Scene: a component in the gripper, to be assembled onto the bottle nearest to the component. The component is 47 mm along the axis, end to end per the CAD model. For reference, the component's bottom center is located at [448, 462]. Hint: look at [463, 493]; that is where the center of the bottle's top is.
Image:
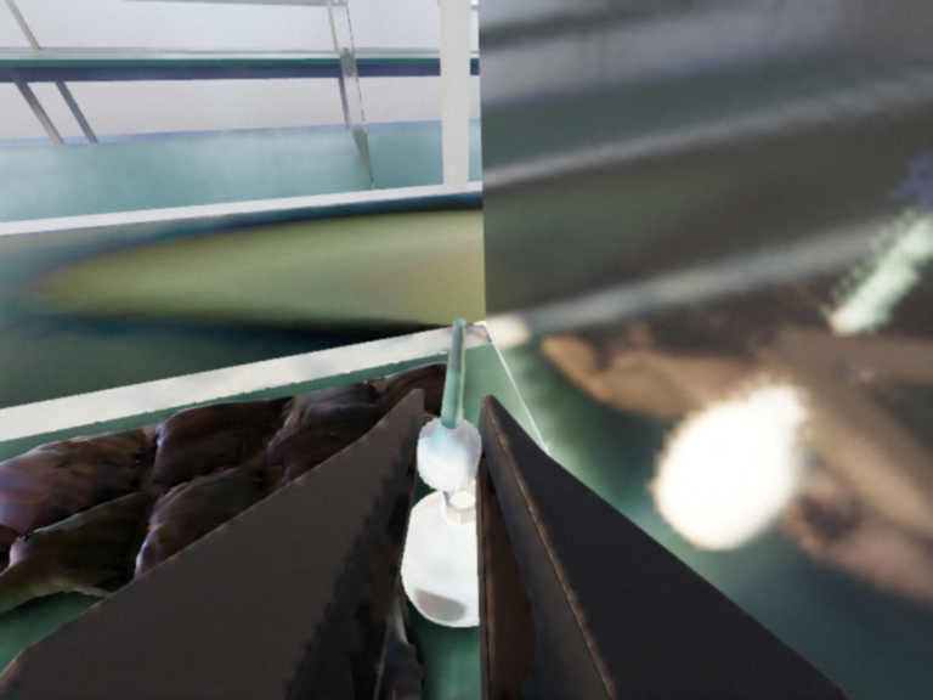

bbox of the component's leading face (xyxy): [416, 436, 479, 492]
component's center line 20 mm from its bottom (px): [451, 415]
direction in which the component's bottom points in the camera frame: [-0.08, 0.74, 0.67]
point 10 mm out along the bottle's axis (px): [463, 476]
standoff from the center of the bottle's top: 2.1 cm
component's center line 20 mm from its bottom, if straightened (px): [446, 414]
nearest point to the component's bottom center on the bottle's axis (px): [463, 455]
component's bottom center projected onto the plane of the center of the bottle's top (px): [449, 500]
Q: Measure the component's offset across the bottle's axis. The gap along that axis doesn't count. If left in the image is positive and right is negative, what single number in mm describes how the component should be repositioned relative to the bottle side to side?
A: -4 mm
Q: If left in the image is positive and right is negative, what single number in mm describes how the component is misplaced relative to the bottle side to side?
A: +4 mm
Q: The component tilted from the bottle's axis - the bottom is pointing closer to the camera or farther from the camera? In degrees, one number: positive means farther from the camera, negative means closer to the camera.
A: 1
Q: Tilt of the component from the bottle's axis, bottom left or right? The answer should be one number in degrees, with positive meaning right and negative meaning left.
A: -4
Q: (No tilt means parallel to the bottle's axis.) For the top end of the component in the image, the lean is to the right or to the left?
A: right
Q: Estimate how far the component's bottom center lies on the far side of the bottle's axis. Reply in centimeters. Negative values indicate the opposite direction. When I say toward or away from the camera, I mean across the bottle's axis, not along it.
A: -0.2
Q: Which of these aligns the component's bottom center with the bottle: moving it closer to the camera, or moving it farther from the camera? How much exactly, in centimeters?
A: 0.2 cm farther
